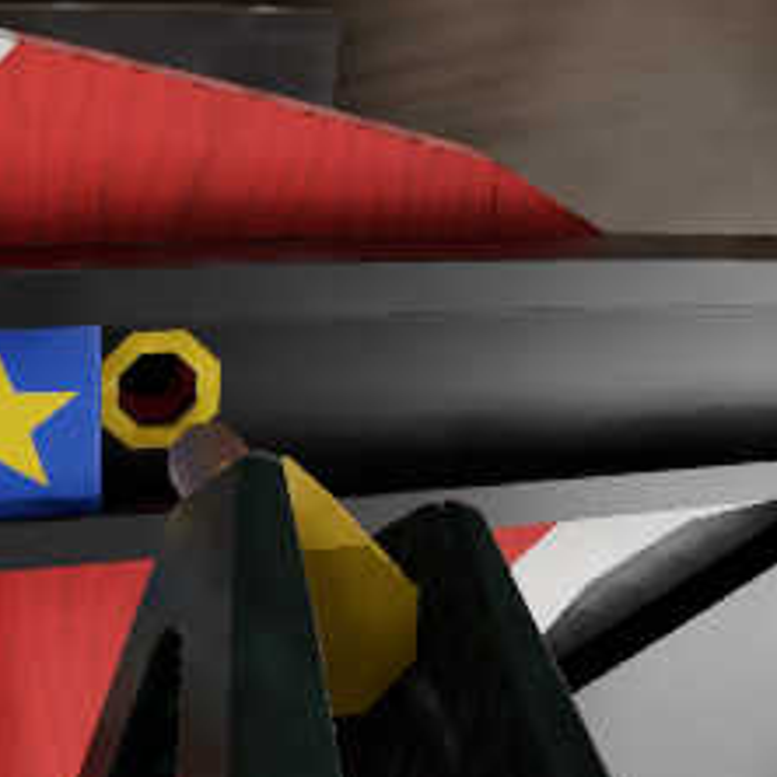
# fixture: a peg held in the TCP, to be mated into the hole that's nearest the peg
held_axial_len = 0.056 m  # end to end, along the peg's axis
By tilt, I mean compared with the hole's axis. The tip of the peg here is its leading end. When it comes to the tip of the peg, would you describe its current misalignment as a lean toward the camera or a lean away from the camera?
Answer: Away
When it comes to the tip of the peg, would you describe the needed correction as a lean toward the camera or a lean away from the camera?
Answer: Toward
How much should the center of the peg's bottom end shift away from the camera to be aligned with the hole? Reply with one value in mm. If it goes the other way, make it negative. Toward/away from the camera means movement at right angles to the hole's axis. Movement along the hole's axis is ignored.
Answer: 3
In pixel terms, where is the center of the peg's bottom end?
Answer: x=201, y=452
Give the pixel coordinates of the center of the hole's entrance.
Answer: x=157, y=390
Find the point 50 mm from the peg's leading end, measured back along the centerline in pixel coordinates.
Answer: x=309, y=608
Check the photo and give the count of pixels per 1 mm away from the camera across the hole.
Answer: 6.3
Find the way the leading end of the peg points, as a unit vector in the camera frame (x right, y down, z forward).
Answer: [-0.36, -0.27, 0.89]
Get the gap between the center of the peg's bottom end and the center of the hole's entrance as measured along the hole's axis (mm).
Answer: 28 mm
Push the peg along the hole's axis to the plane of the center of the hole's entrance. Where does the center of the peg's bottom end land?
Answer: x=162, y=366
